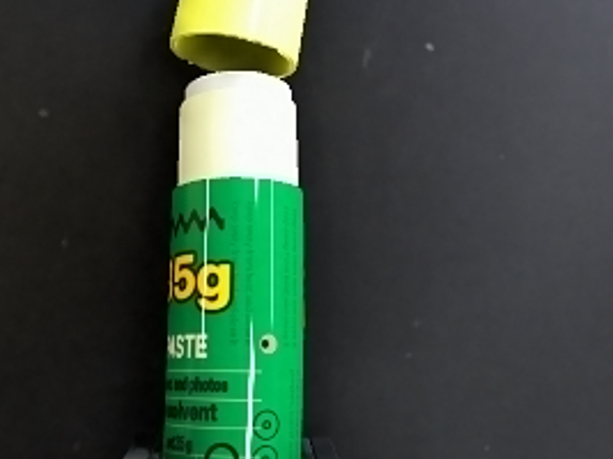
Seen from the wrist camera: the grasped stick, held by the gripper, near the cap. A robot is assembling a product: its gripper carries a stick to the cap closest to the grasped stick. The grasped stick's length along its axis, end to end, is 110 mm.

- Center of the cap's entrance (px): (232, 57)
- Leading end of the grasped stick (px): (237, 90)
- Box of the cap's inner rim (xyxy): [175, 34, 289, 78]
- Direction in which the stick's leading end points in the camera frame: [0.04, -0.95, 0.30]
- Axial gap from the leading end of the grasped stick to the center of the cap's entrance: 0.0067 m
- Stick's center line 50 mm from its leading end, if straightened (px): (194, 300)
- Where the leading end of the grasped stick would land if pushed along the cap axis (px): (242, 64)
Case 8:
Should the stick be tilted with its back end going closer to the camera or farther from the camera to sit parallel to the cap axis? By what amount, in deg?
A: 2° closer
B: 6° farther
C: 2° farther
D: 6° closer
B
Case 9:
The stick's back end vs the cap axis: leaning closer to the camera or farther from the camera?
Closer
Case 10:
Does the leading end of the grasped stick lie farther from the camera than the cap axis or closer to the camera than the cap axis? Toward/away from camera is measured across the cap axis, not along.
Farther
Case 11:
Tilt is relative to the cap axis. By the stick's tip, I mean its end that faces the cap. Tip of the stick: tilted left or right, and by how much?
Left by 10°
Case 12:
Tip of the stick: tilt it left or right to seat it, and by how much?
Right by 10°
